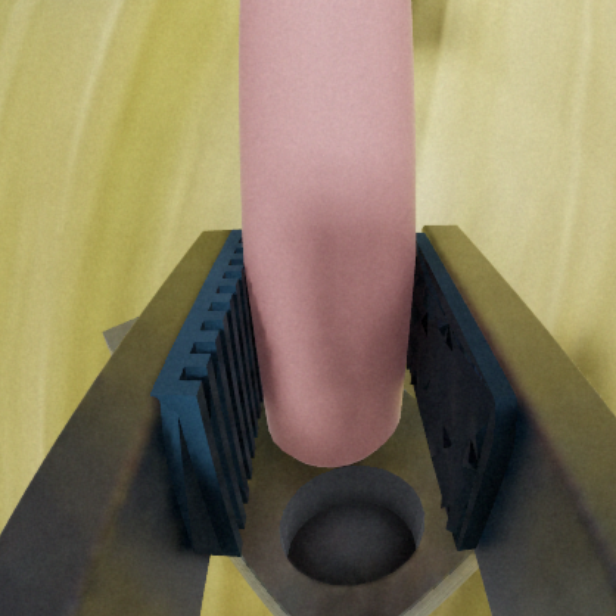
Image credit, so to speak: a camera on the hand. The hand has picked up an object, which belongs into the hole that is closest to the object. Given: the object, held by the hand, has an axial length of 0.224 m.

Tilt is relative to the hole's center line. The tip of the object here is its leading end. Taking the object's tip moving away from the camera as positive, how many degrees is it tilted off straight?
-3.3°

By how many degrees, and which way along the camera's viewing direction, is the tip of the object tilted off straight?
3.3° toward the camera

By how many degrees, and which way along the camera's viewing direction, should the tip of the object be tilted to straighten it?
3.3° away from the camera

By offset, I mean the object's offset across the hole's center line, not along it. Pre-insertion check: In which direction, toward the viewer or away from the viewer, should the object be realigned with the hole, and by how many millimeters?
Toward the viewer, 14.8 mm

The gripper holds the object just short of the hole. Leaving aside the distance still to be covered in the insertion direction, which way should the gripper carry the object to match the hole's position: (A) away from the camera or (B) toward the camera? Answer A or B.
B

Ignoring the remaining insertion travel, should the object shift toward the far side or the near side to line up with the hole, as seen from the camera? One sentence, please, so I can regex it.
It should shift toward the near side.

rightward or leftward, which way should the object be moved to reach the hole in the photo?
rightward
